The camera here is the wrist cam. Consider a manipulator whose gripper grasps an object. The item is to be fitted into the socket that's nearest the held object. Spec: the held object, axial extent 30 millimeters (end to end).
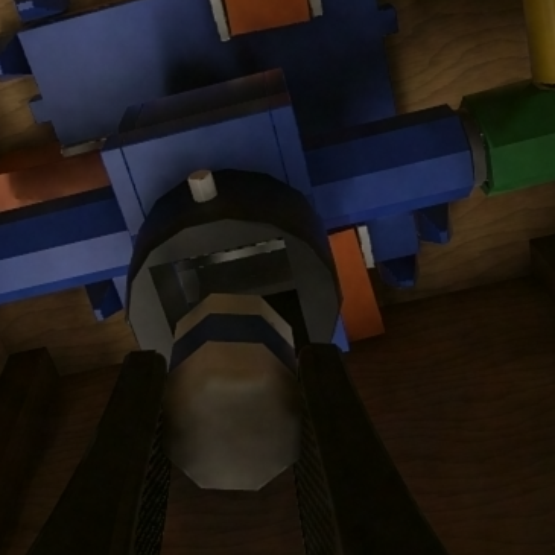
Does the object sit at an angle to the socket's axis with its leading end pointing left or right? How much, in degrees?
0°
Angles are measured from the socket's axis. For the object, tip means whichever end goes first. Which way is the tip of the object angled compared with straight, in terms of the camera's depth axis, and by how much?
Away from the camera, 8°
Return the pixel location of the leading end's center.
(233, 340)
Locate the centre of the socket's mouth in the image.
(233, 312)
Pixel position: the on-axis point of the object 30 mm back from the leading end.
(232, 438)
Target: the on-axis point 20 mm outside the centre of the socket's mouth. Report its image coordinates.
(233, 376)
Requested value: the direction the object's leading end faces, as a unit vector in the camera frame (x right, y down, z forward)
[0.01, -0.27, 0.96]
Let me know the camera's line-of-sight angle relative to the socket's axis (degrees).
35°
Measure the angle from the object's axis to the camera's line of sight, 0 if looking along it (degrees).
29°
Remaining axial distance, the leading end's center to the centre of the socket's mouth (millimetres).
9.0 mm
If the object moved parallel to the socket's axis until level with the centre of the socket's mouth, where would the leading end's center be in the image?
(232, 314)
